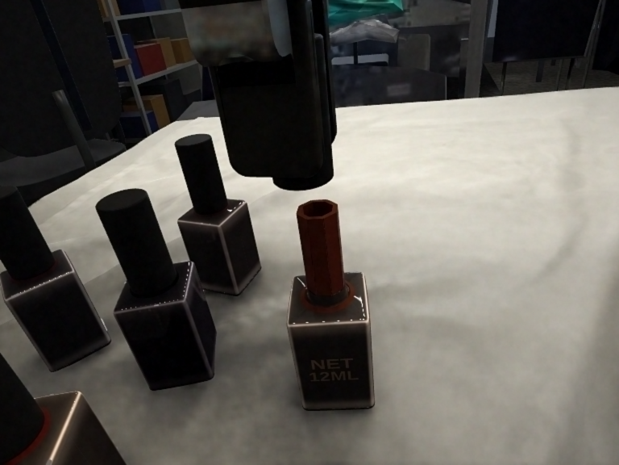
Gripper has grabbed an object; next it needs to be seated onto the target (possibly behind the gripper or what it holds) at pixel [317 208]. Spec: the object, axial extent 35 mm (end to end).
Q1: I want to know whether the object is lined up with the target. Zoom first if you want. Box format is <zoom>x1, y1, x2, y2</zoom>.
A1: <zoom>240, 140, 360, 260</zoom>
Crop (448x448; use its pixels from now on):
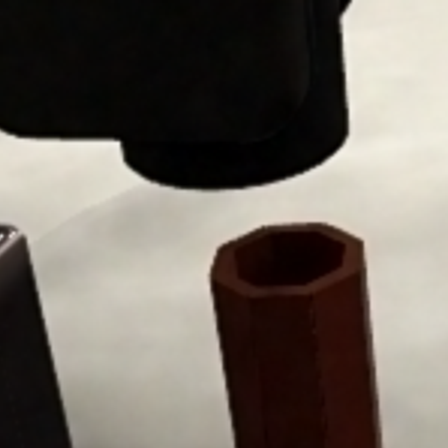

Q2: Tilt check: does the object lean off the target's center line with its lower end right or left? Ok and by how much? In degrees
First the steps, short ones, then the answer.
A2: Lower end at [235, 141]
10 mm back along its center line: [219, 11]
If it were straight, that would be at [218, 11]
The difference has a component of 1.8 px right
At about 14.22 px/mm, that's 1.8 / 14.22 = 0.1 mm
Its back end leans asin(0.1 / 10) = 1° that way, so its lower end points left
So: 1 degree left

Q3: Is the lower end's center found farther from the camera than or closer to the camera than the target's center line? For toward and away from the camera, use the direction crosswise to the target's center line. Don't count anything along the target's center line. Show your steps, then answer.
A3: Lower end at [235, 141], target at [287, 257]
Gap along the axis ≈ 11.6 mm
Pushed straight on, it lands at [254, 279]
Its miss has a component of 17.0 px closer to the camera
Scale that way ≈ 6.03 px/mm
Offset = 17.0 / 6.03 = 2.8 mm
So: Closer

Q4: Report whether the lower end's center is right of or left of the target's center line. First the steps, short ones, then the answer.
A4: Lower end at [235, 141], target at [287, 257]
Gap along the axis ≈ 11.6 mm
Pushed straight on, it lands at [254, 279]
Its miss has a component of 35.2 px left
Scale that way ≈ 12.74 px/mm
Offset = 35.2 / 12.74 = 2.8 mm
So: Left
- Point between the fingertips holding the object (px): [173, 49]
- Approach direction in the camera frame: [0.12, 0.85, 0.52]
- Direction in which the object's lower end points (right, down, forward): [0.10, 0.85, 0.52]
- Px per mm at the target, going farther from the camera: 5.9
